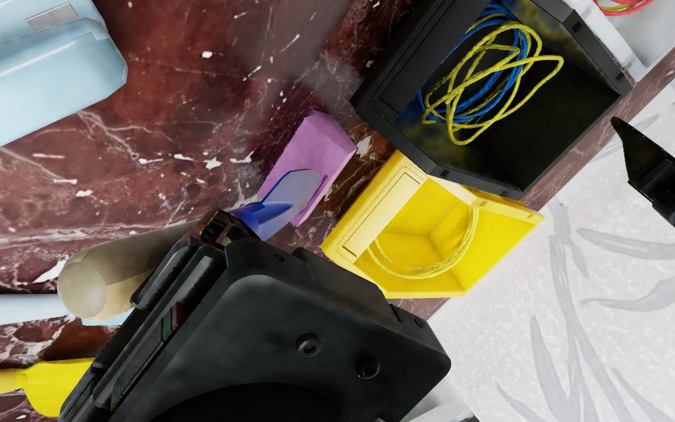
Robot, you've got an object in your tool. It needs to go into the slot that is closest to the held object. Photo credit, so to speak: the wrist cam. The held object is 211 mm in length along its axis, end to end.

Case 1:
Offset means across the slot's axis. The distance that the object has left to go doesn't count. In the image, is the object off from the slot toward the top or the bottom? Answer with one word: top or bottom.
bottom
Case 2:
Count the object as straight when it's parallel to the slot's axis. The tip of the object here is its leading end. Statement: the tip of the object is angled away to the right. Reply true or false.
false
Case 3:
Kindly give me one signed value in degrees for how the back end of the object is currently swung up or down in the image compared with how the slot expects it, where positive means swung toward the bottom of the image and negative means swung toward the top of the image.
-11°
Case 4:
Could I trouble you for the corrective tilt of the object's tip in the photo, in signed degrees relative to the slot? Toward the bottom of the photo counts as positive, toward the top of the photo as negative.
-11°
